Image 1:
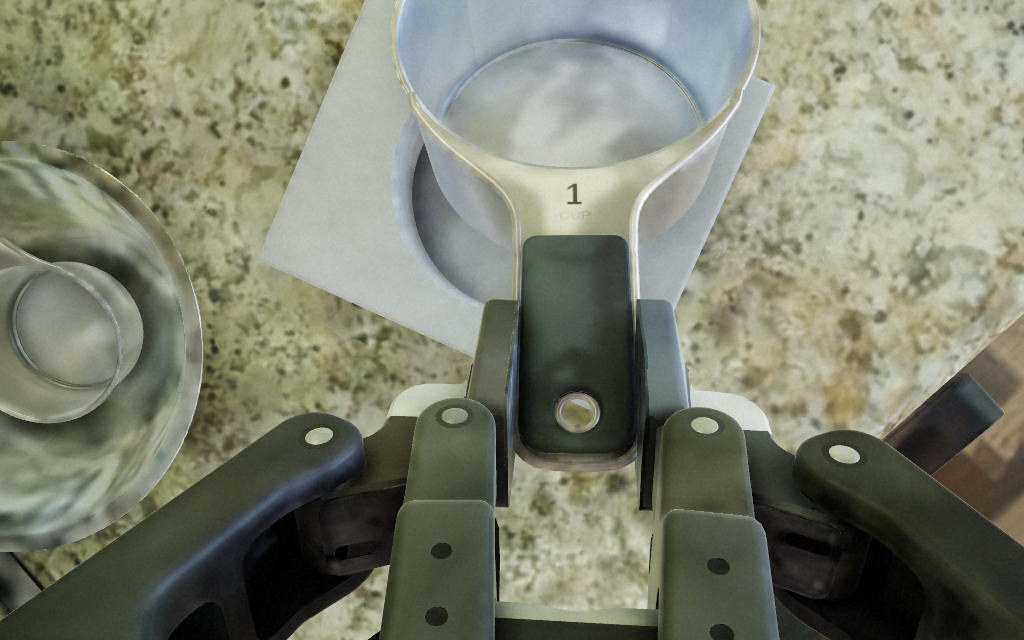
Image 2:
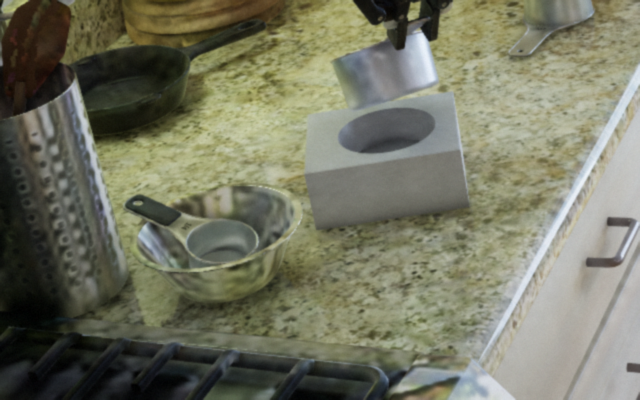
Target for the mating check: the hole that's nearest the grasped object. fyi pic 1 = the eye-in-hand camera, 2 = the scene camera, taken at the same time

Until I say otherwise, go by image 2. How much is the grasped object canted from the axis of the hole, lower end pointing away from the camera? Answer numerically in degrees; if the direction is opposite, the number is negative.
-26
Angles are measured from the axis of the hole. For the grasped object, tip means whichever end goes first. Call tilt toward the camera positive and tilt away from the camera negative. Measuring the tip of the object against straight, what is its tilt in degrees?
+26°
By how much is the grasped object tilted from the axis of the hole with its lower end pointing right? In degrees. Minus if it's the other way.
7
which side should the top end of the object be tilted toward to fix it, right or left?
right
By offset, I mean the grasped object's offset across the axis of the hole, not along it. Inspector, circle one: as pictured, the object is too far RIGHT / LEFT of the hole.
Right
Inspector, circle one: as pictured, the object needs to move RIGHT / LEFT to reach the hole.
Left
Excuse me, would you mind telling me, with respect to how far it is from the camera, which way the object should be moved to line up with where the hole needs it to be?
Nearer the camera
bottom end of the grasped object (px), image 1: [570, 142]
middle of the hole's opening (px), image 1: [521, 182]
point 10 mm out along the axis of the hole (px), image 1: [519, 177]
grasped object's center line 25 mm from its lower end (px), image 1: [571, 82]
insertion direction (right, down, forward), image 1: [0.09, -0.03, 1.00]
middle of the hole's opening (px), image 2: [386, 130]
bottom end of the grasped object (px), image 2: [394, 98]
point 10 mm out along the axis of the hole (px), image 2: [384, 119]
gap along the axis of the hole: 21.9 mm
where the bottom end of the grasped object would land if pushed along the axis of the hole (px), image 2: [399, 120]
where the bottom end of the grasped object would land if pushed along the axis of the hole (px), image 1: [571, 155]
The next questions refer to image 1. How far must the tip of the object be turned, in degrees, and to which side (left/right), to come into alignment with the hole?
2 degrees, right
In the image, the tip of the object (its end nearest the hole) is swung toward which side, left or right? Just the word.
left
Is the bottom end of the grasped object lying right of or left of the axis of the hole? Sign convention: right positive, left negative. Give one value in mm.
15.8
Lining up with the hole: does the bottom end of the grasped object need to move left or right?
left
